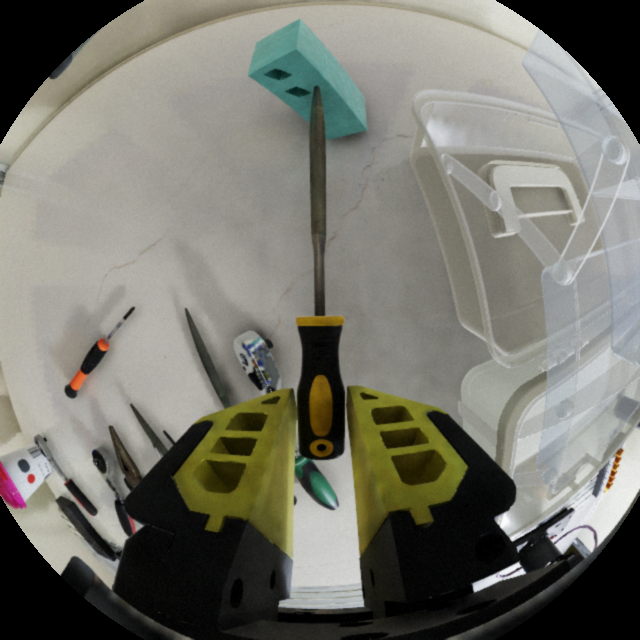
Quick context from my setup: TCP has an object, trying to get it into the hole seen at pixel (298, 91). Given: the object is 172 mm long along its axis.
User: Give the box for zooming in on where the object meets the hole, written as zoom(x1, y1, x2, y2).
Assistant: zoom(250, 30, 380, 160)
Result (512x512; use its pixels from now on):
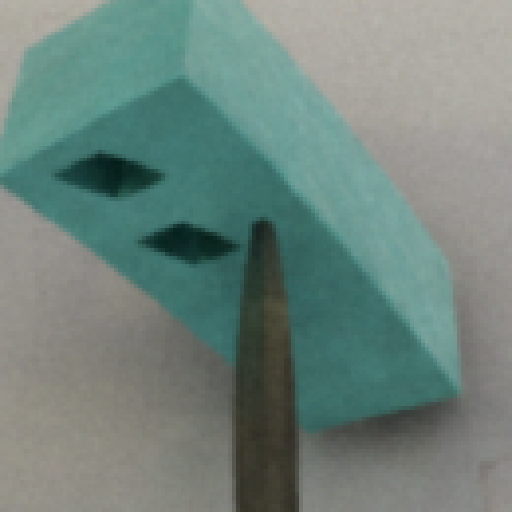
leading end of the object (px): (263, 221)
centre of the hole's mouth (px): (189, 244)
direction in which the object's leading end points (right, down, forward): [-0.01, -1.00, -0.03]
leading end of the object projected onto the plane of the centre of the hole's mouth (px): (263, 209)
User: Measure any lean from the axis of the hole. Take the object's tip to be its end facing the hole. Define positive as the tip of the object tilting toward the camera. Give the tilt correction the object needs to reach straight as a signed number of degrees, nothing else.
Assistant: 4.4
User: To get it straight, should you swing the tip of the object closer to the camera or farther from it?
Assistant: closer
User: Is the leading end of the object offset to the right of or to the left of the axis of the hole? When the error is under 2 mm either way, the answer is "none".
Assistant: right
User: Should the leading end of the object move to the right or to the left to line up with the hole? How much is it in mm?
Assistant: left, 9.4 mm
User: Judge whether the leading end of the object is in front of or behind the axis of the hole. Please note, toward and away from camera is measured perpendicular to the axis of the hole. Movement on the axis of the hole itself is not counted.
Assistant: in front
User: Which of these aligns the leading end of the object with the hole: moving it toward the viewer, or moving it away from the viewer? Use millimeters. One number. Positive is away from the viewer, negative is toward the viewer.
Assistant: 7.6
